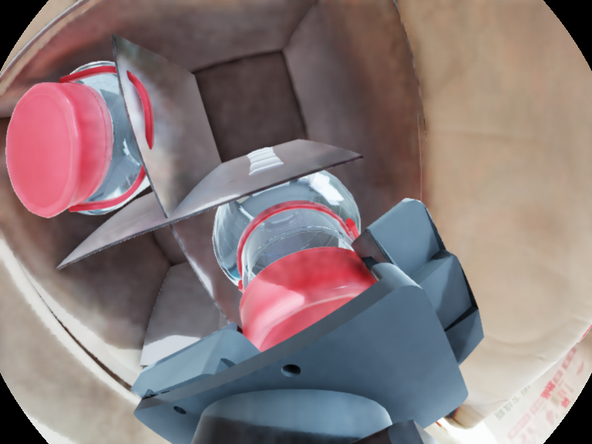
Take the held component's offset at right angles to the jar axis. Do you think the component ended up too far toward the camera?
No
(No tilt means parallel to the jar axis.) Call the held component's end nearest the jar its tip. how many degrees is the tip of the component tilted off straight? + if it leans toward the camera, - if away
+4°
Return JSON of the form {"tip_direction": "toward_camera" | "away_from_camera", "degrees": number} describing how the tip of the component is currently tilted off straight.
{"tip_direction": "toward_camera", "degrees": 4}
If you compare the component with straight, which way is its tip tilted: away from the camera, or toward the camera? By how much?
Toward the camera, 4 degrees
